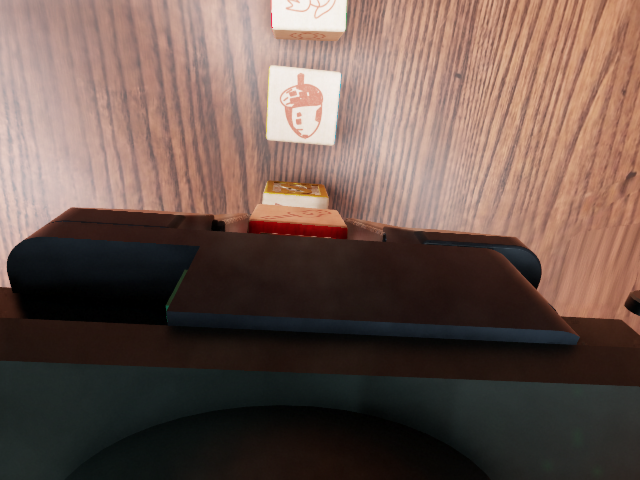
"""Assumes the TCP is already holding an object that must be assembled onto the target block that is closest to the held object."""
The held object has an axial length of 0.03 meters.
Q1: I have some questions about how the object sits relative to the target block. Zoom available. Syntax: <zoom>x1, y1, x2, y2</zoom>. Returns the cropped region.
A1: <zoom>200, 160, 370, 330</zoom>
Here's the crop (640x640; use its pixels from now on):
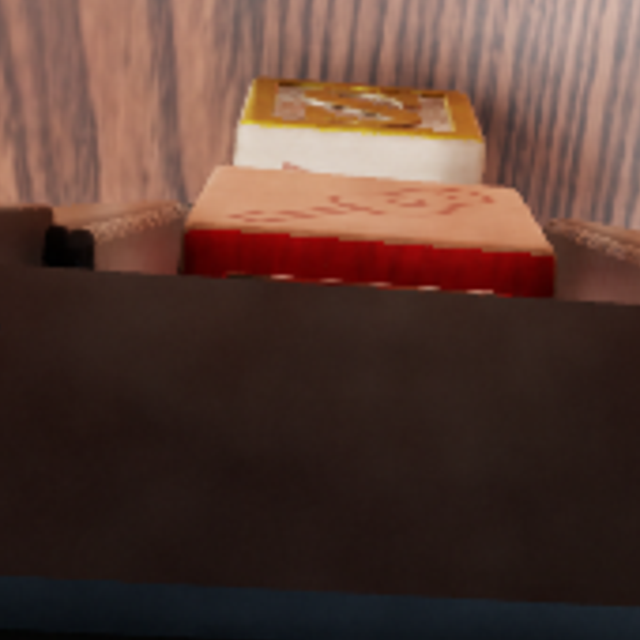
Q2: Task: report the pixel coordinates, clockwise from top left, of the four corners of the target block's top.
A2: (235, 121), (488, 139), (465, 373), (225, 358)
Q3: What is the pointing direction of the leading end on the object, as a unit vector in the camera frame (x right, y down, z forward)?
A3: [-0.06, -0.24, 0.97]
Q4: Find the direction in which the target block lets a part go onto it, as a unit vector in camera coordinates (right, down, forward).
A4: [-0.06, -0.33, 0.94]
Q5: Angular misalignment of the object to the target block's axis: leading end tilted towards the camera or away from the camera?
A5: away
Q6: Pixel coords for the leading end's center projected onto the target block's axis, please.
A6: (354, 358)
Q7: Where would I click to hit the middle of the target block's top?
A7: (354, 251)
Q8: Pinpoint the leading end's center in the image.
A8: (356, 323)
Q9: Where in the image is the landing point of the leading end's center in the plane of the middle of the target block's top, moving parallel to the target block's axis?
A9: (355, 222)
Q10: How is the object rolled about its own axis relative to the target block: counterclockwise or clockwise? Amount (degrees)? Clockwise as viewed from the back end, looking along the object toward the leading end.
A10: clockwise, 0.6°
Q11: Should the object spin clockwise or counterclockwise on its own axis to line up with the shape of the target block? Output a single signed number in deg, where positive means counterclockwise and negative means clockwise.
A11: 0.6
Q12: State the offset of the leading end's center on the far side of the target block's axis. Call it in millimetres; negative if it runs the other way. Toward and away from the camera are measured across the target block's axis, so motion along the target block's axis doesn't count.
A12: -3.7
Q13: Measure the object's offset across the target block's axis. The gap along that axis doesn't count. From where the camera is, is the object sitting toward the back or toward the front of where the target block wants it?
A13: front
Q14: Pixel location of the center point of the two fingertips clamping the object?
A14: (361, 283)
